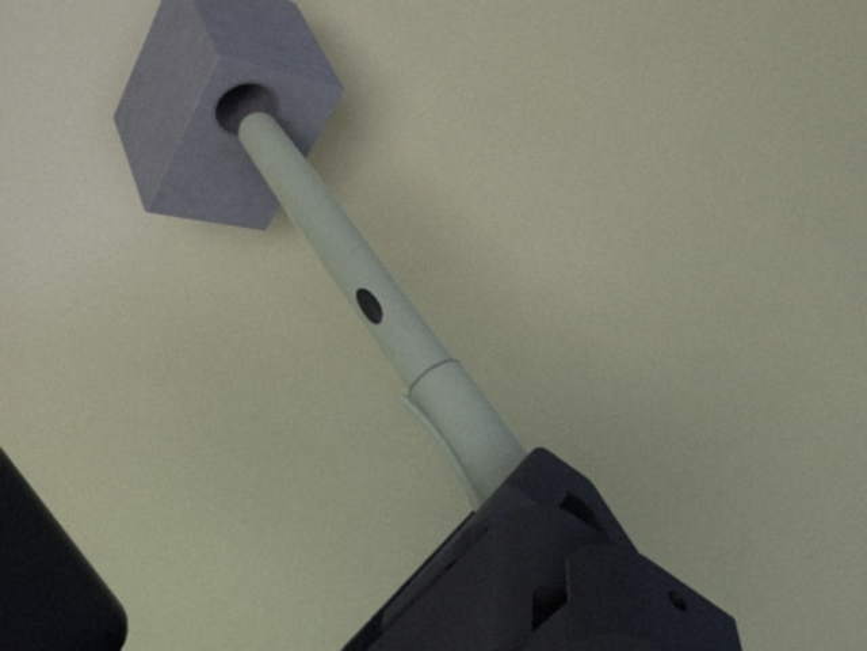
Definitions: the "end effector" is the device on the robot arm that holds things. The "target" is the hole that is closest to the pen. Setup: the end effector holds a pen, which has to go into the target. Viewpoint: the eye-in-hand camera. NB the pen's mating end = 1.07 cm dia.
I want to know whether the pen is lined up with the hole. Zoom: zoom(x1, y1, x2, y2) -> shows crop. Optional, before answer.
zoom(140, 40, 350, 250)
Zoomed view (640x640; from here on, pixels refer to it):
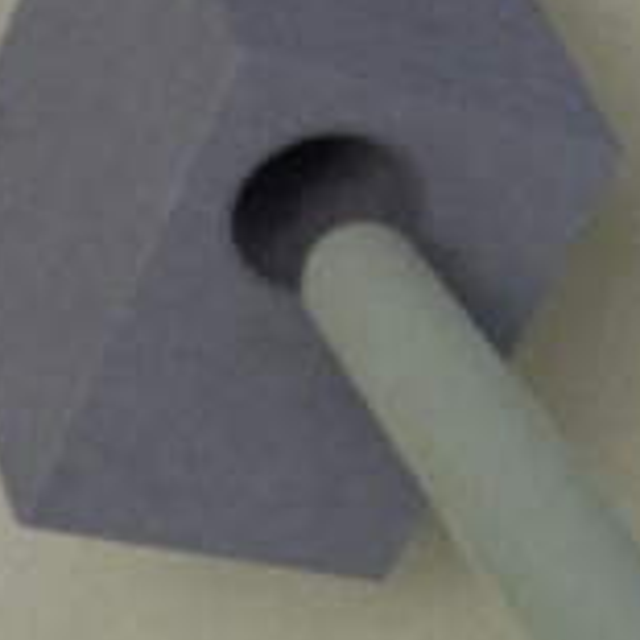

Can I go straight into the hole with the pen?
Not yet. Tilt the pen's rear end 8° to the left and 8° toward the viewer, pivoting on its leading end. Move the pen 3 mm toward the viewer. Then push it straight in.

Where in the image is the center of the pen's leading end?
[346, 258]

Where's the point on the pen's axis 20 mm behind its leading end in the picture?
[461, 421]

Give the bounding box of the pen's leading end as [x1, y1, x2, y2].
[293, 212, 397, 302]

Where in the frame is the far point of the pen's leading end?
[361, 293]

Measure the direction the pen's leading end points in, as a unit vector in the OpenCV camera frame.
[-0.53, -0.73, 0.43]

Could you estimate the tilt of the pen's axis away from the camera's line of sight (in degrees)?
50

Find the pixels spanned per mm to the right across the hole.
12.3

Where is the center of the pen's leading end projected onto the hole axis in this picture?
[334, 235]

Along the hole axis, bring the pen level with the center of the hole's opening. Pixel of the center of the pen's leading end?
[335, 236]
